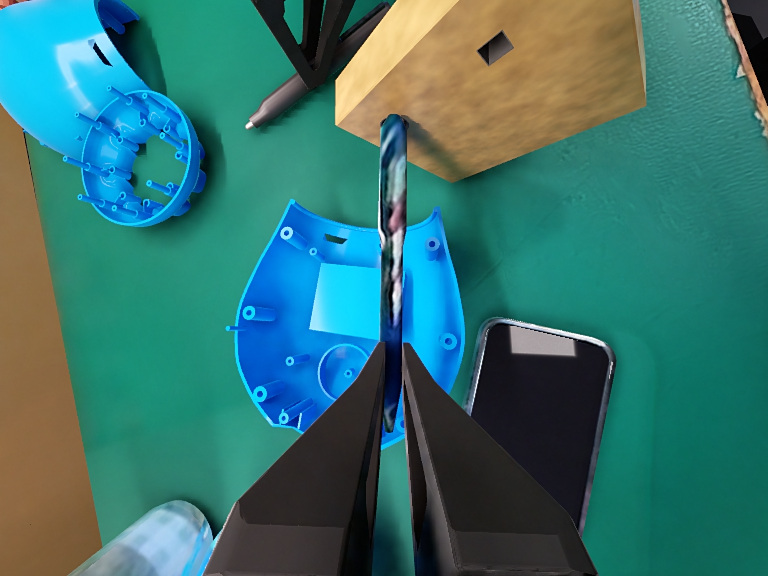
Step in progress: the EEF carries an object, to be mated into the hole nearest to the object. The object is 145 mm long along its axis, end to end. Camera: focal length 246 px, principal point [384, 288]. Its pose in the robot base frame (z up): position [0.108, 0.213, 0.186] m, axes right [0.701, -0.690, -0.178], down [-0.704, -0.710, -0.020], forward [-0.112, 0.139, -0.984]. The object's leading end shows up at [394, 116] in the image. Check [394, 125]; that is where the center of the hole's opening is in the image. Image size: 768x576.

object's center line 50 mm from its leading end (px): [392, 229]
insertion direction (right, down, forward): [0.00, -1.00, 0.02]
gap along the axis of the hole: 1.9 mm
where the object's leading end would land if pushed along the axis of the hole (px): [394, 112]
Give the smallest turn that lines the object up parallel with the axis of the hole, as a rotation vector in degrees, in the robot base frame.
[-2, 2, 2]
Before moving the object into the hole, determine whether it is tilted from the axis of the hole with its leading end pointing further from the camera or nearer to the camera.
nearer
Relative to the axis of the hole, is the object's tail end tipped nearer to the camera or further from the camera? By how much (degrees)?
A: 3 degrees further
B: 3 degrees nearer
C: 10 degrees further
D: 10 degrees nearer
A
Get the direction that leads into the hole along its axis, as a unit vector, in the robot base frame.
[0.70, 0.71, 0.00]
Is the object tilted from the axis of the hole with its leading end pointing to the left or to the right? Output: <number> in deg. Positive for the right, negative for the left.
1
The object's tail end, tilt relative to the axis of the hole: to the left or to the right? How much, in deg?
left, 1 degree
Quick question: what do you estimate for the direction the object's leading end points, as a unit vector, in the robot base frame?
[0.72, 0.69, 0.06]
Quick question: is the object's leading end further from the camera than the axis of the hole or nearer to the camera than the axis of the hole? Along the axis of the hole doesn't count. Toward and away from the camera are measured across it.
nearer
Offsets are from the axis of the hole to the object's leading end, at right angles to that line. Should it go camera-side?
No.
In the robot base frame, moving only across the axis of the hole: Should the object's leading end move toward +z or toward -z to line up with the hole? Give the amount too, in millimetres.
-z, 8.3 mm
